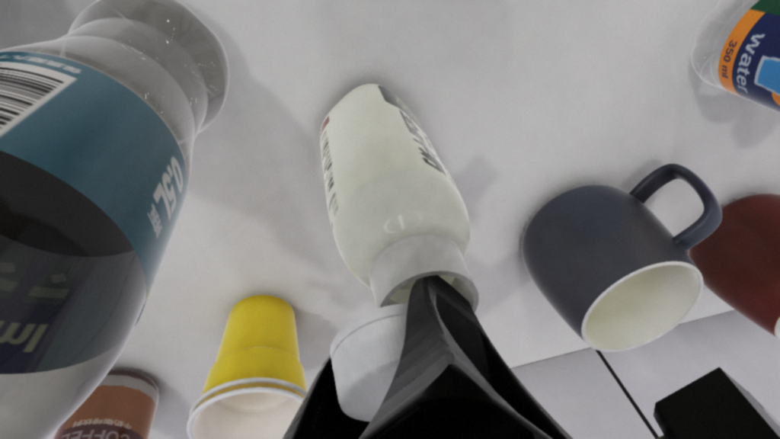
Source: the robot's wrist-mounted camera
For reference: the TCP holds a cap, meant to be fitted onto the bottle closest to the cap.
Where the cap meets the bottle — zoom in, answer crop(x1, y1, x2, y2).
crop(210, 89, 560, 439)
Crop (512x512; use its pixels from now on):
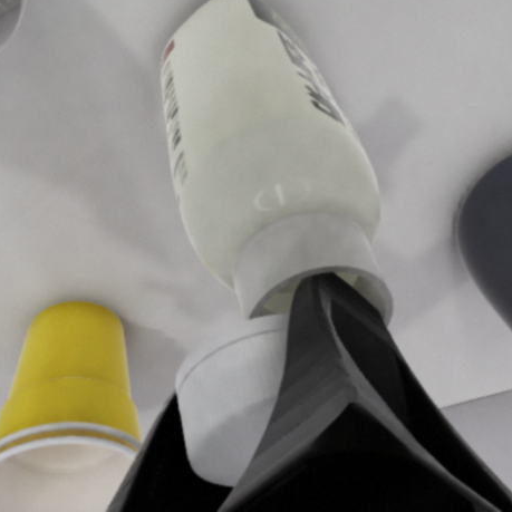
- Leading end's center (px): (262, 370)
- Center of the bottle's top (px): (320, 322)
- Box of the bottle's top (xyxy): [246, 266, 393, 371]
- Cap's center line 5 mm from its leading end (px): (268, 389)
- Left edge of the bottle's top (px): (247, 342)
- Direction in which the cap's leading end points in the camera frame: [-0.23, -0.64, 0.73]
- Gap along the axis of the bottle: 2.9 mm
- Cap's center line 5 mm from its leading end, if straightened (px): (266, 388)
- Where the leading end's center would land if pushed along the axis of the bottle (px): (260, 360)
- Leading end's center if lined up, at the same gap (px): (324, 332)
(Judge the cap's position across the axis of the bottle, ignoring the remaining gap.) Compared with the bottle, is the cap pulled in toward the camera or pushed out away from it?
Pushed out
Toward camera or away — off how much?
6.8 mm away from the camera.
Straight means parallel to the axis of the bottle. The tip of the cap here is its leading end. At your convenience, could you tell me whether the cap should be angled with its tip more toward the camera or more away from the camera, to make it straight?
Away
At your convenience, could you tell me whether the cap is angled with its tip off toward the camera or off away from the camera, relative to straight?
Toward
